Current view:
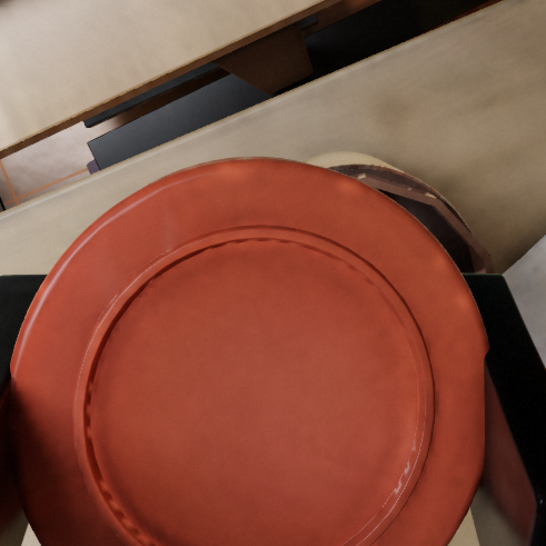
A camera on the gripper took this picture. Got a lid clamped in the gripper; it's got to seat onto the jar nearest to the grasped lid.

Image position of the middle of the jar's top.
x=361, y=321
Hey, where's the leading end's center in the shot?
x=252, y=367
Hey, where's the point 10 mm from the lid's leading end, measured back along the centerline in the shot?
x=253, y=387
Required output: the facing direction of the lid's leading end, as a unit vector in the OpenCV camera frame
[-0.09, 0.05, 0.99]
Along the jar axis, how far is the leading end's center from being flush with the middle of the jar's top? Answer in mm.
Can't tell exactly from nearly end-on: probably 25 to 40 mm. A look from the side would settle it.
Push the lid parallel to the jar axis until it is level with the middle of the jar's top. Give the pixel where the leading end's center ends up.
x=271, y=312
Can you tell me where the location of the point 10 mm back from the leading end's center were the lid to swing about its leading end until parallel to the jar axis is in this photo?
x=243, y=393
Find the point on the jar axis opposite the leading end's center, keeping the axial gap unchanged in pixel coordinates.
x=370, y=378
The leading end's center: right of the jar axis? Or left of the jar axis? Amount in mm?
15.9 mm left
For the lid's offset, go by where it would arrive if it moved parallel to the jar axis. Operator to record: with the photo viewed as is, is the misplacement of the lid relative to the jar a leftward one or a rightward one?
Leftward
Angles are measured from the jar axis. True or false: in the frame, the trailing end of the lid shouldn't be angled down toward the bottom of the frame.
False
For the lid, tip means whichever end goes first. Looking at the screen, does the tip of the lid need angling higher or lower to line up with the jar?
Higher
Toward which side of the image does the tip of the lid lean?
Left
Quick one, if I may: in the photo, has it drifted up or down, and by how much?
Up, 1.4 mm
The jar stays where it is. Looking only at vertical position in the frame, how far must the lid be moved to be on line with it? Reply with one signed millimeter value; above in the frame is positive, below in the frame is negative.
-1.4 mm
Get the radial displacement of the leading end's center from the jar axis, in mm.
15.9
